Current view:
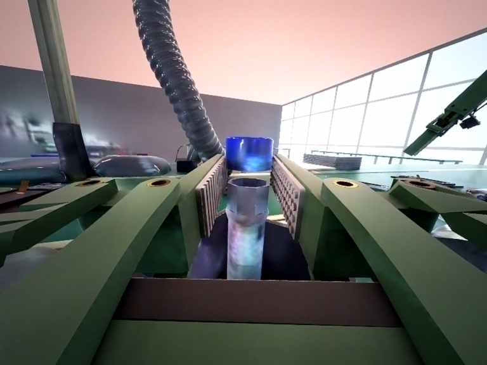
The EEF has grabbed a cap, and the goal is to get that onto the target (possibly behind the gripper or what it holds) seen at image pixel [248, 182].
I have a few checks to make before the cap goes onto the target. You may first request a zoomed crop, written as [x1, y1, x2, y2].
[190, 120, 290, 220]
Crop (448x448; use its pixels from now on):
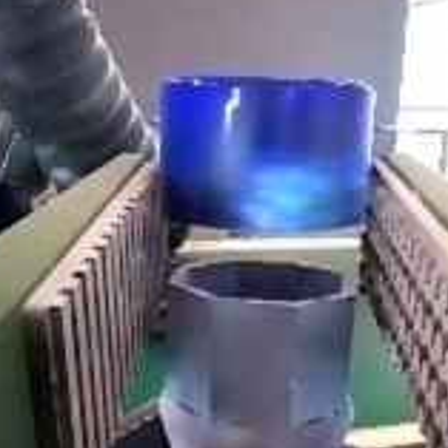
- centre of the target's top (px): [263, 279]
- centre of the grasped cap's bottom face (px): [261, 212]
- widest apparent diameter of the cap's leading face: 205 px
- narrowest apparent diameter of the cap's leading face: 34 px
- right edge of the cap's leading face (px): [365, 216]
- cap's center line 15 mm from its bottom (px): [265, 121]
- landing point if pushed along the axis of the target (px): [259, 258]

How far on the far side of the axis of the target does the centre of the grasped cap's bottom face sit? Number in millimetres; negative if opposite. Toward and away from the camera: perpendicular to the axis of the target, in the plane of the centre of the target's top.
+15

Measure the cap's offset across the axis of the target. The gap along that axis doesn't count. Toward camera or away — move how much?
15 mm toward the camera.
